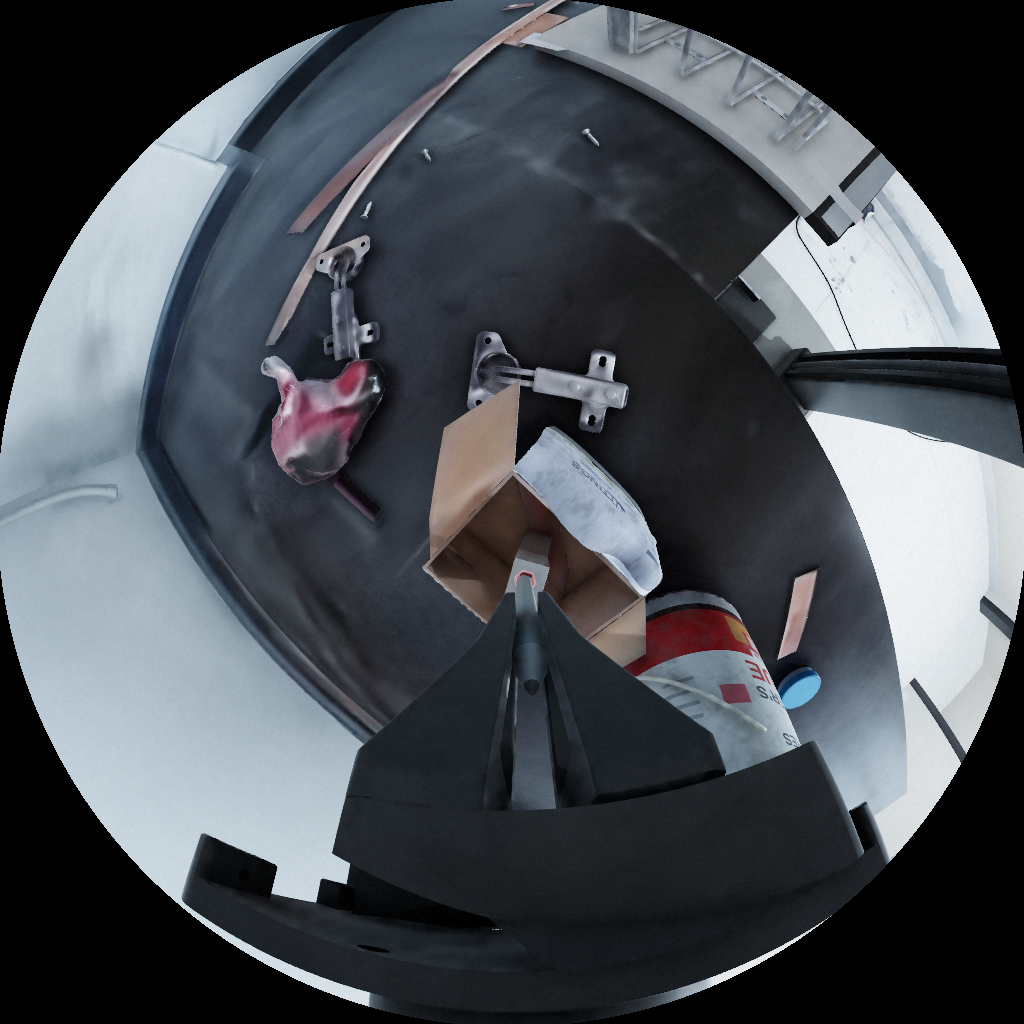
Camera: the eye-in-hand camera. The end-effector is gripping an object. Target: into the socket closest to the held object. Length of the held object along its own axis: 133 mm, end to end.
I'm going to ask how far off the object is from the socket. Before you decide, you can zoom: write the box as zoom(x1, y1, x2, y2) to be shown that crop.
zoom(490, 510, 590, 610)
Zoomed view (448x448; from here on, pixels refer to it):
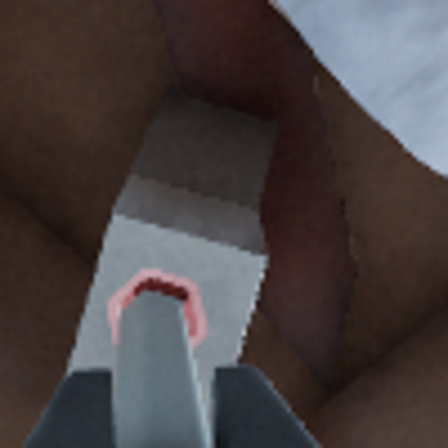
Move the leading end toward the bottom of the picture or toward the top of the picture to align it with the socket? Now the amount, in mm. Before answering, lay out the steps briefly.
Leading end at (153, 323), socket at (157, 319)
Gap along the axis ≈ 15.2 mm
Pushed straight in, it lands at (157, 301)
Its miss has a component of 17.7 px toward the top of the picture
Scale that way ≈ 7.33 px/mm
Offset = 17.7 / 7.33 = 2.4 mm
=> Down, 2.4 mm
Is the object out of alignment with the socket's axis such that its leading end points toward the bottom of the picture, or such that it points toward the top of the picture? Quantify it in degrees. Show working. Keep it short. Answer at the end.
Leading end at (153, 323)
50 mm back along its center line: (159, 410)
If it were straight, that would be at (134, 430)
The difference has a component of 20.0 px toward the top of the picture
At about 10.3 px/mm, that's 20.0 / 10.3 = 1.9 mm
Its rear end leans asin(1.9 / 50) = 2° that way, so its leading end points toward the bottom of the picture
=> Down, 2 degrees
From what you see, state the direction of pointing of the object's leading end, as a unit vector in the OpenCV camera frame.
[0.02, 0.04, 1.00]
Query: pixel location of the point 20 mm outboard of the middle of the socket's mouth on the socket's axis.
(151, 351)
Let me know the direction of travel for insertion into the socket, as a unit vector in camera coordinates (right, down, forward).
[0.07, 0.00, 1.00]
